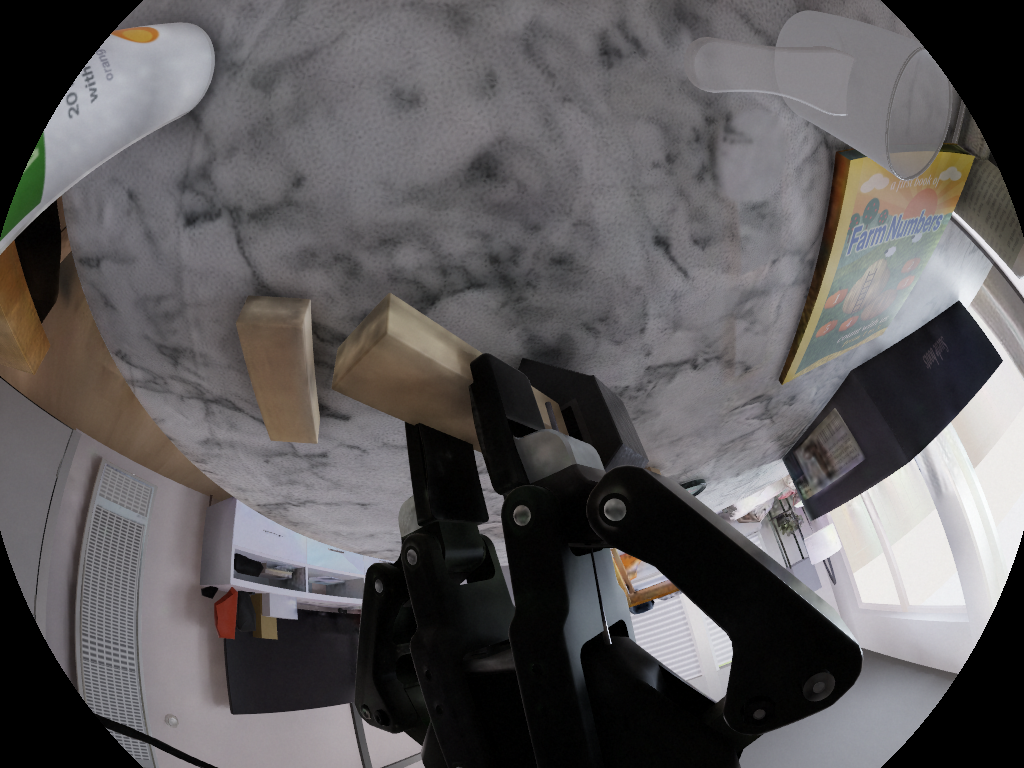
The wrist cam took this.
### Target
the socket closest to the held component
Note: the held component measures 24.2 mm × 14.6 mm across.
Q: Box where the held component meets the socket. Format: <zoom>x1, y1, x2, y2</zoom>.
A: <zoom>340, 230, 640, 530</zoom>
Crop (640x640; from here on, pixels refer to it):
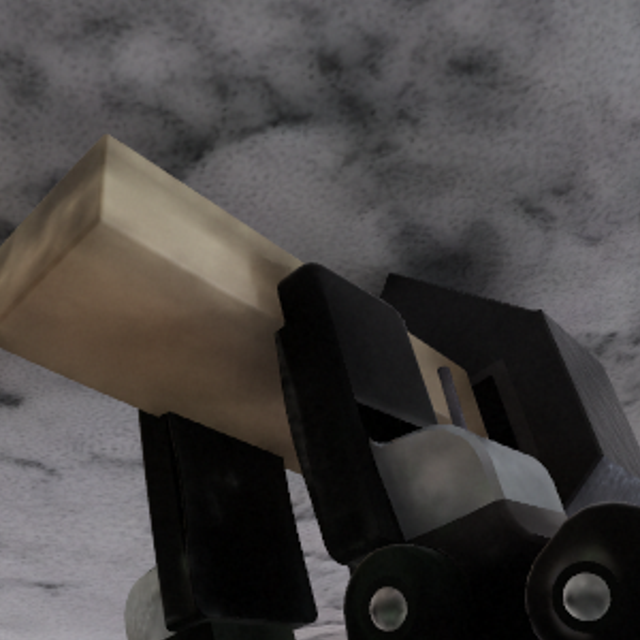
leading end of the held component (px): (420, 438)
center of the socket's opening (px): (444, 450)
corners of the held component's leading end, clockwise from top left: (359, 434), (466, 369), (490, 441), (375, 504)
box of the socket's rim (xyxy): [375, 374, 522, 523]
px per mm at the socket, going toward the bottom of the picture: 5.8
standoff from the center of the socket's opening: 0.3 cm
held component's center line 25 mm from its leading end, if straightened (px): (327, 392)
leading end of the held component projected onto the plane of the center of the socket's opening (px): (431, 443)

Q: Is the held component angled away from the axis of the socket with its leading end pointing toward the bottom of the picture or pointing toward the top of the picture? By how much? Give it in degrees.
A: 0.7° down

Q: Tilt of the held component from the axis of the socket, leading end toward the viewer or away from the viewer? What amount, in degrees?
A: 1.0° toward

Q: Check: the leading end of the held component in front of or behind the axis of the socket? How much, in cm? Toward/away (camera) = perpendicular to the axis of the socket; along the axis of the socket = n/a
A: 0.3 cm behind

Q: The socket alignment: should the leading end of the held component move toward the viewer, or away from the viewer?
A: toward

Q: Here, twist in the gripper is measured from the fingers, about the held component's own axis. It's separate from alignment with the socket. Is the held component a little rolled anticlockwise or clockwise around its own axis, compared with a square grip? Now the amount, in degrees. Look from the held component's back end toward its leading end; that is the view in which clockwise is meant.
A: 1.2° anticlockwise
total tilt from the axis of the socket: 1.2°
